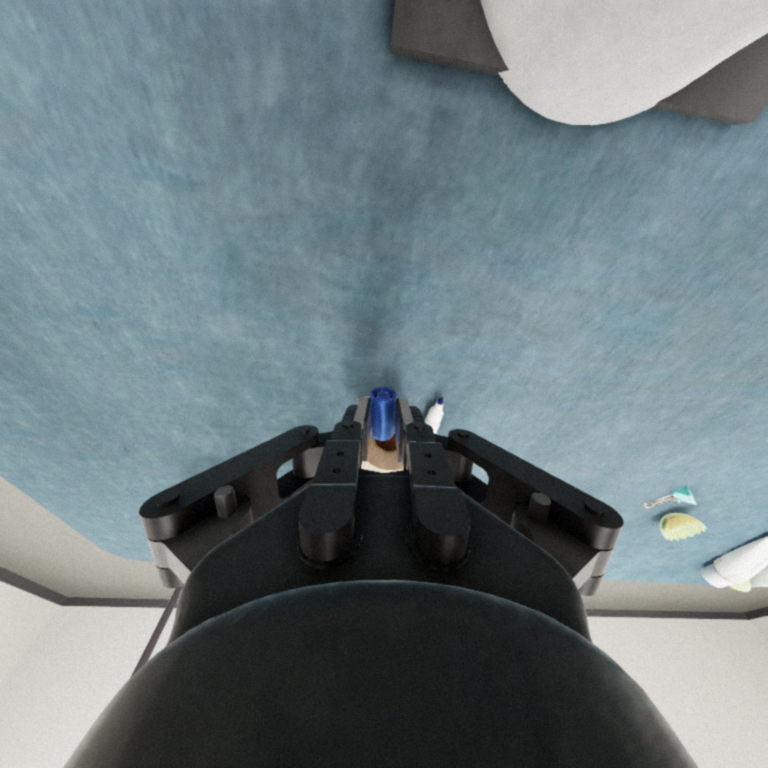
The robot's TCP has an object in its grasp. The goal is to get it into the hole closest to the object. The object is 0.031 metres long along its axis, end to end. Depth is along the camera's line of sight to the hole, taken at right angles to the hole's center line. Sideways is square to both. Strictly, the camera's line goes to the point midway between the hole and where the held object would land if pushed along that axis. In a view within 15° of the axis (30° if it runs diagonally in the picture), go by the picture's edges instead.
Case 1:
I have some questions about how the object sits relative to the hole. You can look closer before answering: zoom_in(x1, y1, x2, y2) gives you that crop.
zoom_in(300, 350, 410, 460)
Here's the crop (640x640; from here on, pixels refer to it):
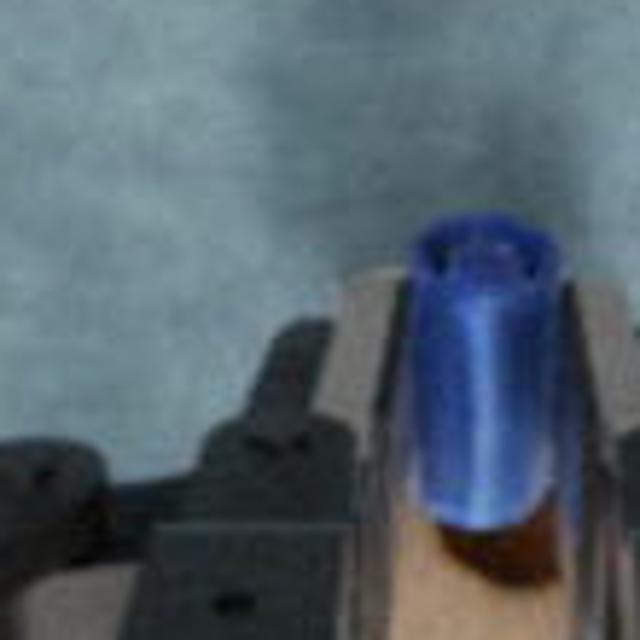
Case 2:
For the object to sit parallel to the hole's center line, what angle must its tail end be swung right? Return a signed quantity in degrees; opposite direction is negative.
15
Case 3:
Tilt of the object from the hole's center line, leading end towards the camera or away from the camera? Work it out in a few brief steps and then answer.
Leading end at x=478, y=484
30 mm back along its center line: x=484, y=260
If it were straight, that would be at x=524, y=359
The difference has a component of 93.4 px away from the camera
At about 8.56 px/mm, that's 93.4 / 8.56 = 10.9 mm
Its tail end leans asin(10.9 / 30) = 21° that way, so its leading end points towards the camera
So: towards
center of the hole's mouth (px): x=518, y=503
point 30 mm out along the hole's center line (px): x=569, y=385
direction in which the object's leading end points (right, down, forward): [-0.02, 0.87, 0.50]
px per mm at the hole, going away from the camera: 7.9
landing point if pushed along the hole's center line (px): x=472, y=500
